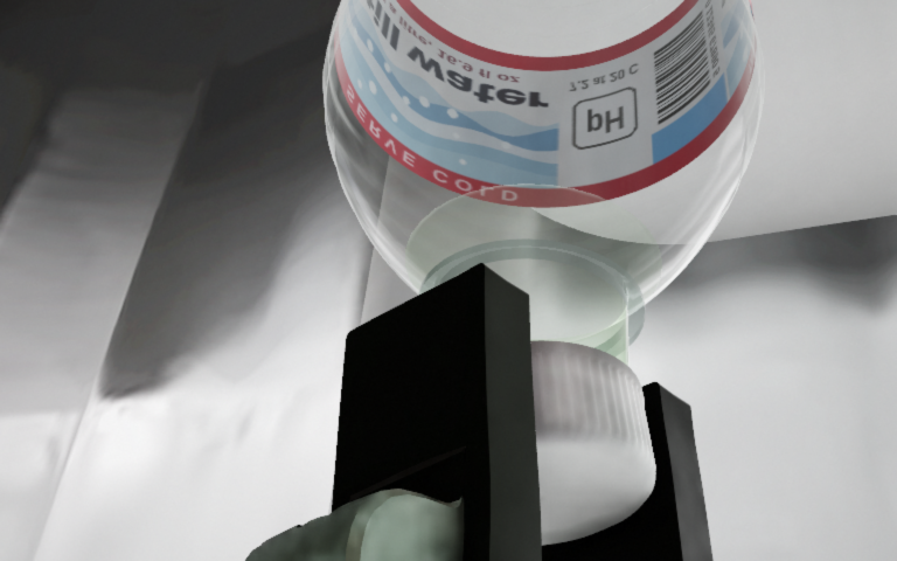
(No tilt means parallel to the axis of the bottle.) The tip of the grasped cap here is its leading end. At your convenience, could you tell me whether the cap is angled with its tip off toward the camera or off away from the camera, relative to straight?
Away

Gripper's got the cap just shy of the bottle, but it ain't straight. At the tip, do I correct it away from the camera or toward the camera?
Toward

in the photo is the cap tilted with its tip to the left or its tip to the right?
left

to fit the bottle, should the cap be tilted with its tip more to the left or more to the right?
right

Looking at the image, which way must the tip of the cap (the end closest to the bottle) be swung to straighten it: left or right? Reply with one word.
right
